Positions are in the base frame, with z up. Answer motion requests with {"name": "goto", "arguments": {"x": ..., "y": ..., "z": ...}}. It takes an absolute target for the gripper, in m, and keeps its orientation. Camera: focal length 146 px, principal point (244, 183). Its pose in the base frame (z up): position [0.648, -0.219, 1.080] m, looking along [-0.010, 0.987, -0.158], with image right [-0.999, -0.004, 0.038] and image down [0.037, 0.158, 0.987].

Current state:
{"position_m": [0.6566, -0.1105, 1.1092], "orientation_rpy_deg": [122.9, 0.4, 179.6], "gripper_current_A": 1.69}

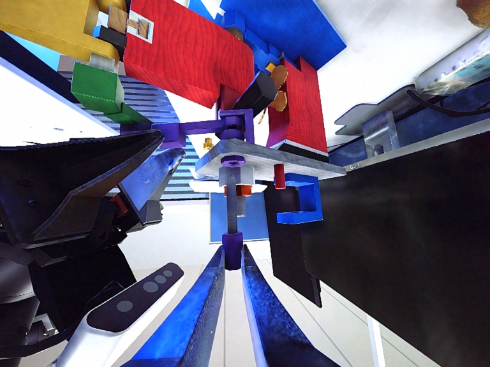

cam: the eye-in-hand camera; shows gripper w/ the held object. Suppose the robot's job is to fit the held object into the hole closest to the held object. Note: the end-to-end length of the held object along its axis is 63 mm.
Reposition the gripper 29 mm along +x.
{"name": "goto", "arguments": {"x": 0.6856, "y": -0.1105, "z": 1.1092}}
